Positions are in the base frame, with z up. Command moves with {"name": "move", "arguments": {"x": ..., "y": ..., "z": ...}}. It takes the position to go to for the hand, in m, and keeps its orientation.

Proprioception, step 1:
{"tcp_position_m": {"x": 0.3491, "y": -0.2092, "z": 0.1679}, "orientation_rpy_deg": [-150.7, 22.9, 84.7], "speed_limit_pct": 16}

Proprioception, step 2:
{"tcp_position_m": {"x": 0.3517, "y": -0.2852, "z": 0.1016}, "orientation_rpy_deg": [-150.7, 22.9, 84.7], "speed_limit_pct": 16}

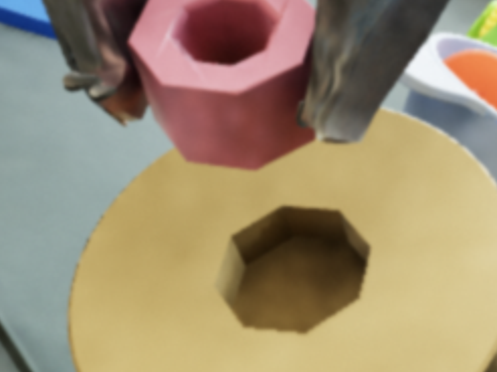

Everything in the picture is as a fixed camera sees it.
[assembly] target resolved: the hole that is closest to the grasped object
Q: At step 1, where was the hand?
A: {"x": 0.3491, "y": -0.2092, "z": 0.1679}
